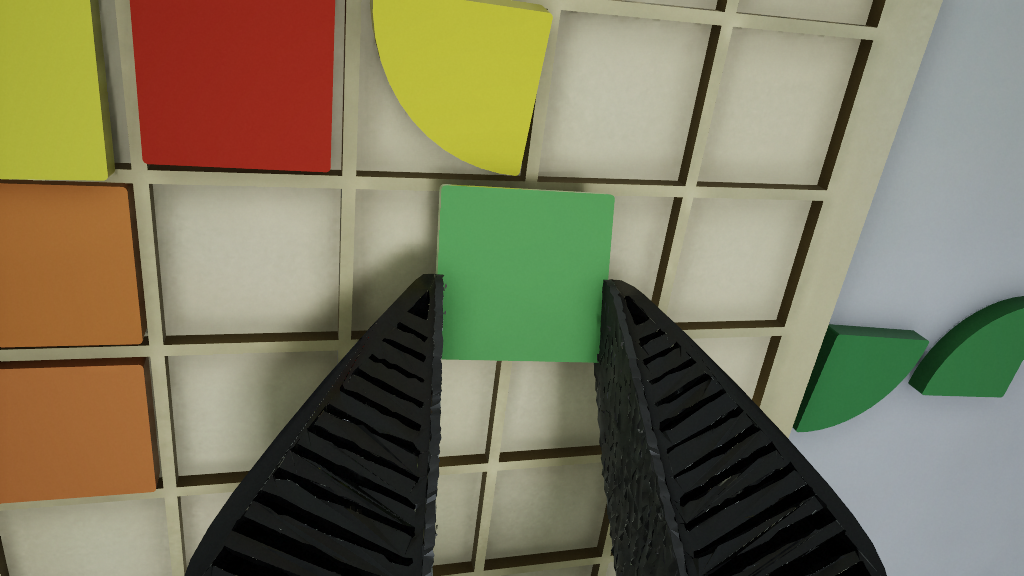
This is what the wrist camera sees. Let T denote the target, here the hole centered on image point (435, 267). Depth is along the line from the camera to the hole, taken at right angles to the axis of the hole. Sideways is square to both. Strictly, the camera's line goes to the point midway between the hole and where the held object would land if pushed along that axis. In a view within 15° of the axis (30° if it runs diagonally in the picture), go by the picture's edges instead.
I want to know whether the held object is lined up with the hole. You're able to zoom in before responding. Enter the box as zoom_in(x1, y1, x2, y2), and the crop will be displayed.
zoom_in(300, 0, 780, 480)
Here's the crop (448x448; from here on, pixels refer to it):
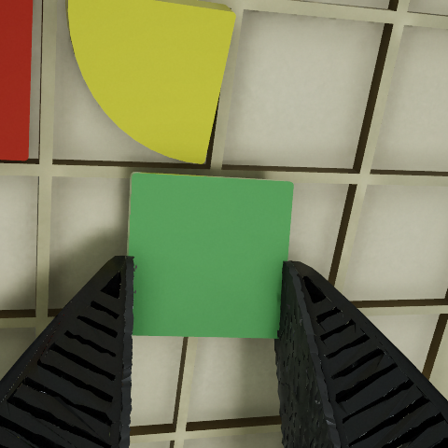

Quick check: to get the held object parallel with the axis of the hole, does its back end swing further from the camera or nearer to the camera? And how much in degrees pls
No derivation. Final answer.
further, 18 degrees

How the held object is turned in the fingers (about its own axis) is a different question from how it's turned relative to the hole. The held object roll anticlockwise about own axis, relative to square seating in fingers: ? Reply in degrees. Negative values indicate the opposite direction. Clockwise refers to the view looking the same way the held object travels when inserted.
0

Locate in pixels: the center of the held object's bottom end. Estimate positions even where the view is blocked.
[204, 254]

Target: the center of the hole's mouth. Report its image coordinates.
[126, 249]

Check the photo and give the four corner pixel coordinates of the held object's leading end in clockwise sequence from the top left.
[130, 171], [286, 180], [274, 331], [123, 328]

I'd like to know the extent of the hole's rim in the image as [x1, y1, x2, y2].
[46, 175, 209, 317]

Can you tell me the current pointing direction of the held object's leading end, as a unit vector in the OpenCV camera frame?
[-0.15, -0.17, 0.97]

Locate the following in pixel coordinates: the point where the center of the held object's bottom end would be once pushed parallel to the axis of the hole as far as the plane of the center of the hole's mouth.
[186, 224]
